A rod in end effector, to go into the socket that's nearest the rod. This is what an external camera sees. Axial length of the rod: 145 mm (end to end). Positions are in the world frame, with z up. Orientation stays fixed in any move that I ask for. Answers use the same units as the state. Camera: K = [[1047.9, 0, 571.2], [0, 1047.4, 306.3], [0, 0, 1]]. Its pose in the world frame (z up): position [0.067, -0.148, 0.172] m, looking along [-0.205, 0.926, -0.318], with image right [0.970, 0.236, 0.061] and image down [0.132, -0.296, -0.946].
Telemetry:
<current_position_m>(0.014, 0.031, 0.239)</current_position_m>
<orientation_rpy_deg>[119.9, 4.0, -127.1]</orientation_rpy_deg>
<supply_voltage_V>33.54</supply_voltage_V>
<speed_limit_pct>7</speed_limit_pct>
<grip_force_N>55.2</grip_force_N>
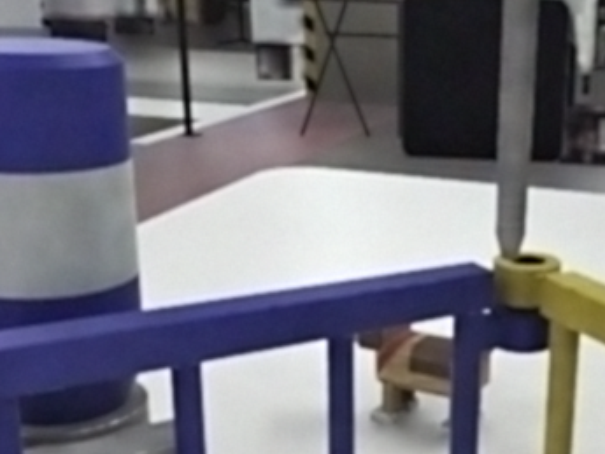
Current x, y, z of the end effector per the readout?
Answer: (0.014, 0.031, 0.239)
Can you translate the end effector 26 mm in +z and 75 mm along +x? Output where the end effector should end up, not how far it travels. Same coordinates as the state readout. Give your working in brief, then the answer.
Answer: Now at (0.014, 0.031, 0.239)
Move by (0.075, 0.000, 0.026)
x: 0.014 + 0.075 = 0.089
y: 0.031 + 0.000 = 0.031
z: 0.239 + 0.026 = 0.265
Final answer: (0.089, 0.031, 0.265)
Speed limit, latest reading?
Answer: 7%
